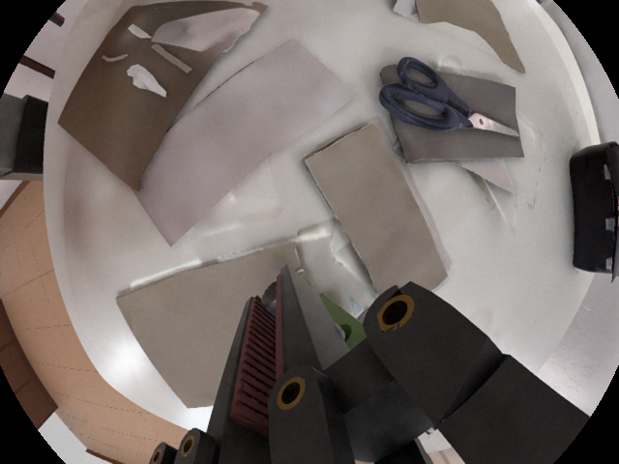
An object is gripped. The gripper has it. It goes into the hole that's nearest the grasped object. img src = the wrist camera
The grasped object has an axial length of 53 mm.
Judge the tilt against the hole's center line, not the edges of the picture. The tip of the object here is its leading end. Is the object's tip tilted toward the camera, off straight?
No.

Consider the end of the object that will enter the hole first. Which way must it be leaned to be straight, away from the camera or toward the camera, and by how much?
Toward the camera, 15°

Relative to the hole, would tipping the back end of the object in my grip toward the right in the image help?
Yes

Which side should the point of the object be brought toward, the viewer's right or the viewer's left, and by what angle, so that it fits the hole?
The viewer's left, 8°

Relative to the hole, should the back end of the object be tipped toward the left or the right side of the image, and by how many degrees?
Toward the right side, 8 degrees

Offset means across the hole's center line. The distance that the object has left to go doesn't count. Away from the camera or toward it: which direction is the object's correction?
Away from the camera.

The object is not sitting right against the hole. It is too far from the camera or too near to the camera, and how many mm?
Too near to the camera, by 4.6 mm.
